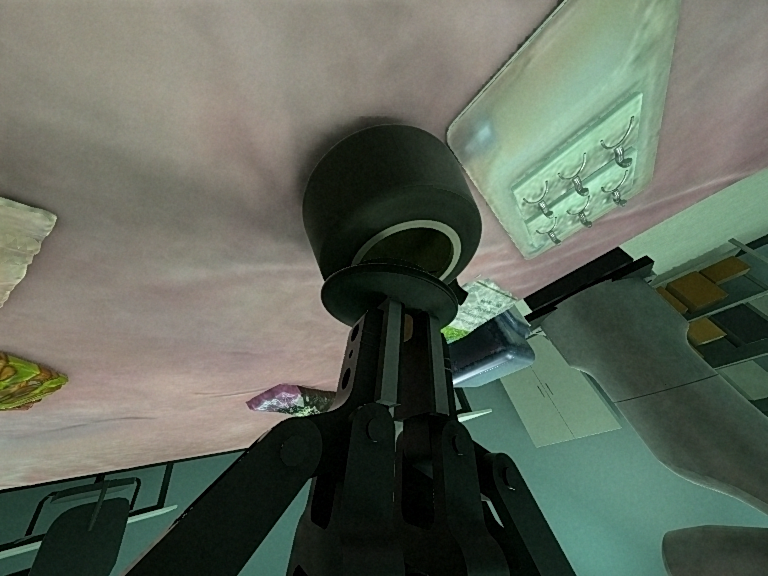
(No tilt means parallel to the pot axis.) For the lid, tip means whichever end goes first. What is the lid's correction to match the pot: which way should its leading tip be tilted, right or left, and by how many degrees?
Left, 20.5 degrees

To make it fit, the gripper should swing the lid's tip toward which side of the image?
Left

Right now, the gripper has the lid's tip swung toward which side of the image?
Right

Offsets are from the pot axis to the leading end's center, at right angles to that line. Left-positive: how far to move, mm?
-10.4 mm

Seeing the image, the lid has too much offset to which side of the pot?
The left

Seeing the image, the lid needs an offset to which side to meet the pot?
The right

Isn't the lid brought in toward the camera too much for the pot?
Yes
